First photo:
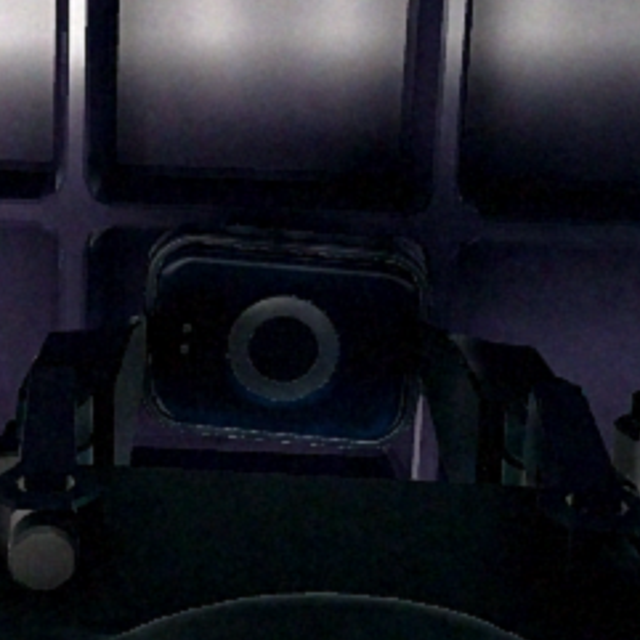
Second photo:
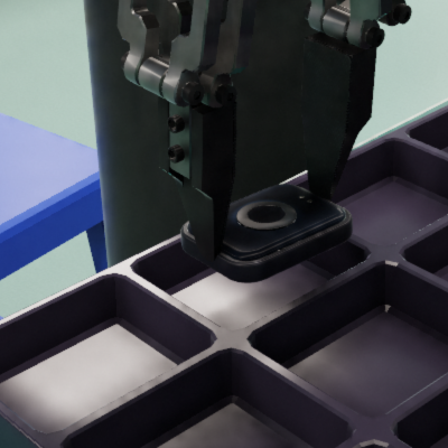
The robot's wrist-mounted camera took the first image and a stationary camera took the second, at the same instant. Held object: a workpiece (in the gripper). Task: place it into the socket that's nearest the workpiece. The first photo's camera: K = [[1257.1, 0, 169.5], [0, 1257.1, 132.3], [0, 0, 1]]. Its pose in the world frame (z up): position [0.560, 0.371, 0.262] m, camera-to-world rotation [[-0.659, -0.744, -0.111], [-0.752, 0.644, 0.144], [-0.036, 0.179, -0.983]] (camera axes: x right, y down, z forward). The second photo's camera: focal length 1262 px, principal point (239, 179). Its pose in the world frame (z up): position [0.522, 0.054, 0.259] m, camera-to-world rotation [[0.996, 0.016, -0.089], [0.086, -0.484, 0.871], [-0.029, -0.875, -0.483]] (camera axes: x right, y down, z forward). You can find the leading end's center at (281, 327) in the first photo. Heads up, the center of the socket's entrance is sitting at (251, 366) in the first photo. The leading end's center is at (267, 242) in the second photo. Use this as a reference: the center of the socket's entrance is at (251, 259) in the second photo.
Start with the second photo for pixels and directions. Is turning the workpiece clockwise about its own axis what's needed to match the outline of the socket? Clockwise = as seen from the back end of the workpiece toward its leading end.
no

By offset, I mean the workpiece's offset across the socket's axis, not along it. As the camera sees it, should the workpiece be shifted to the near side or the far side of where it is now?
the far side

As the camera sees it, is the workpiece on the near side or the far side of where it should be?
the near side

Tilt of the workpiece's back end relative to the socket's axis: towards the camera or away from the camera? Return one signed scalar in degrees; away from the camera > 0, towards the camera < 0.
2

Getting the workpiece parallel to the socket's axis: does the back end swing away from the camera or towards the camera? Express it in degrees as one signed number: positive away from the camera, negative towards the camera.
-2
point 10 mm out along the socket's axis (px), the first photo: (253, 385)
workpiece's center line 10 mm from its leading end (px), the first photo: (282, 348)
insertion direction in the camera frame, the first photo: [0.04, -0.18, 0.98]
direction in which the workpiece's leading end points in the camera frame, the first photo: [0.05, -0.22, 0.97]
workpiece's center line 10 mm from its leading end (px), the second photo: (266, 215)
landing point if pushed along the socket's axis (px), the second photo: (268, 279)
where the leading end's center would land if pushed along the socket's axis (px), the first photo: (277, 302)

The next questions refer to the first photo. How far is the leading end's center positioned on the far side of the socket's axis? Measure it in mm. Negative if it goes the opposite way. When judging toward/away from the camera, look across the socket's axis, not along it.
-12.8

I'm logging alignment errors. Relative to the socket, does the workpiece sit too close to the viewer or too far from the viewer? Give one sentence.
It sits too close to the viewer.

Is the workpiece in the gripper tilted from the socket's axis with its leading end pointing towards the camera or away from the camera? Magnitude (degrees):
2° towards
